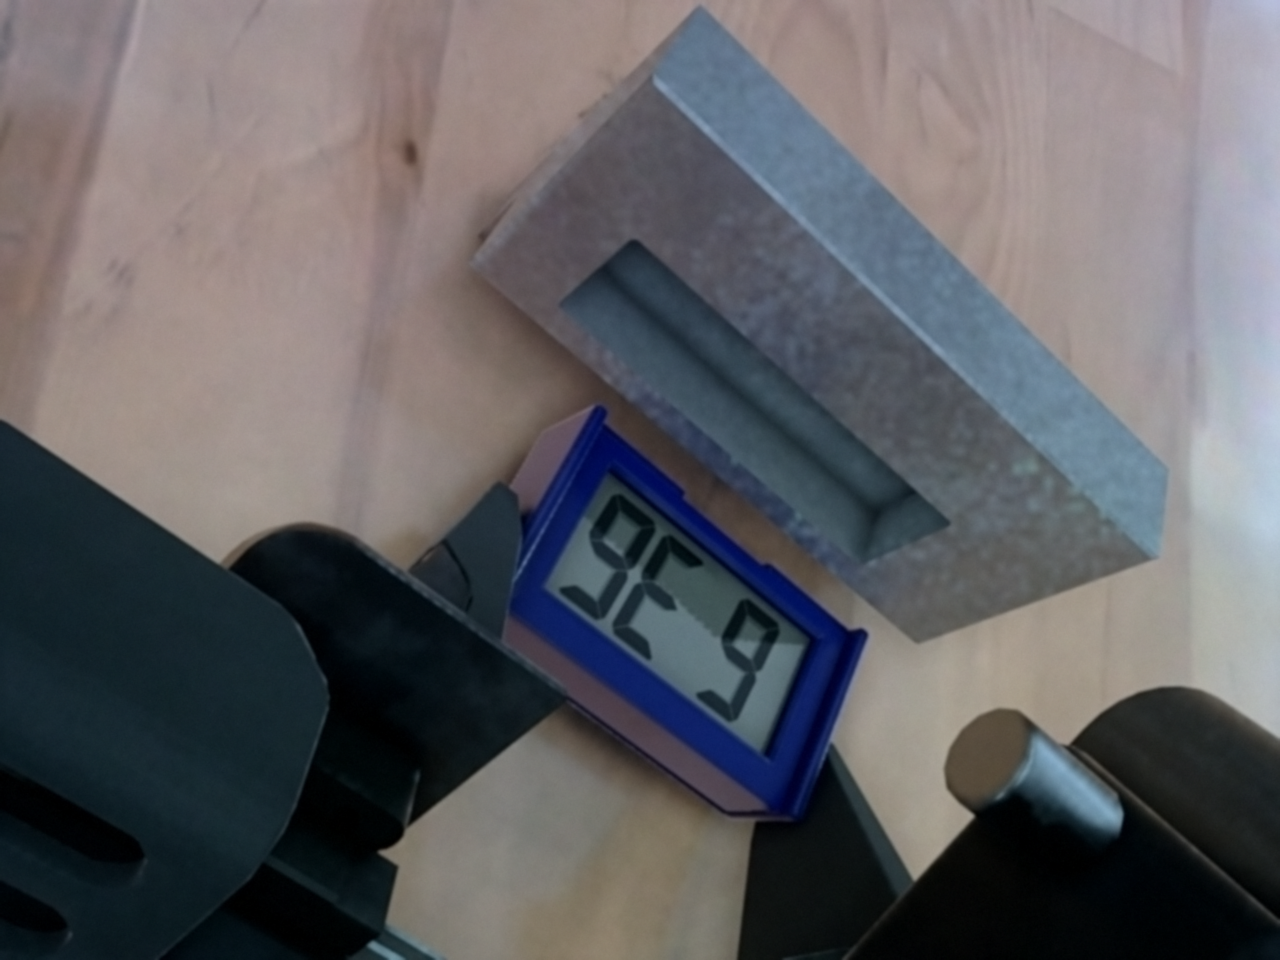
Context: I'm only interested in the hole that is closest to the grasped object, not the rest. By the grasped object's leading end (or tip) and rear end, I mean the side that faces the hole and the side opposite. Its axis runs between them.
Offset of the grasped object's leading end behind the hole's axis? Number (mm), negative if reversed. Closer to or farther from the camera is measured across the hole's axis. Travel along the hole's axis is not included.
25.9
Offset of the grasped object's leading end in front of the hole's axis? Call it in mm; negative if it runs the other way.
-25.9
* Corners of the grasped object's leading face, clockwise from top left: [542, 429], [600, 400], [873, 633], [803, 644]
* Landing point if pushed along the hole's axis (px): [717, 518]
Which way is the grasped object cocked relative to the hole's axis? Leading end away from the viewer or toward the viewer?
Toward
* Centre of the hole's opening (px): [757, 415]
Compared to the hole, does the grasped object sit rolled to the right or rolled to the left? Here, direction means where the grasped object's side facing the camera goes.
Right
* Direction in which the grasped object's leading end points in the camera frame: [0.41, -0.77, 0.50]
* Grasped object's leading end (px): [711, 533]
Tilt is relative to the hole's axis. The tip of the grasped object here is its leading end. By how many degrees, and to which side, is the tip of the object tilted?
2° to the right
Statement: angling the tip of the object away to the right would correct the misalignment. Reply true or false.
false
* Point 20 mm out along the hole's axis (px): [715, 514]
